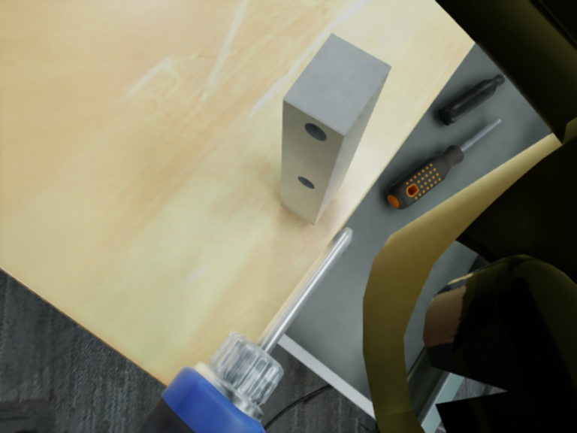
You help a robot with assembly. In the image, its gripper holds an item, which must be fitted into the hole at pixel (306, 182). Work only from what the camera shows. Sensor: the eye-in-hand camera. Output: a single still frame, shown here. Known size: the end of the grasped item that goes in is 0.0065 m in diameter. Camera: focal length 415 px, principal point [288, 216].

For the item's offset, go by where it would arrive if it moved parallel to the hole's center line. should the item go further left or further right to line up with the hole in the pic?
further left
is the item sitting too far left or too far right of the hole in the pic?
too far right
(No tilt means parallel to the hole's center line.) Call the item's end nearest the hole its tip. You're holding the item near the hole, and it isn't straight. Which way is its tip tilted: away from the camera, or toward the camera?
away
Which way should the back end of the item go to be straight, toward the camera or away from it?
Away from the camera, by 5°.
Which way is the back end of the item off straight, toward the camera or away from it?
Toward the camera, by 5°.
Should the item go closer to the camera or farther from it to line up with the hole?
Closer
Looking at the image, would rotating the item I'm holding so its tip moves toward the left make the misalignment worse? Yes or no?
No
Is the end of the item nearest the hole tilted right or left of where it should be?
right
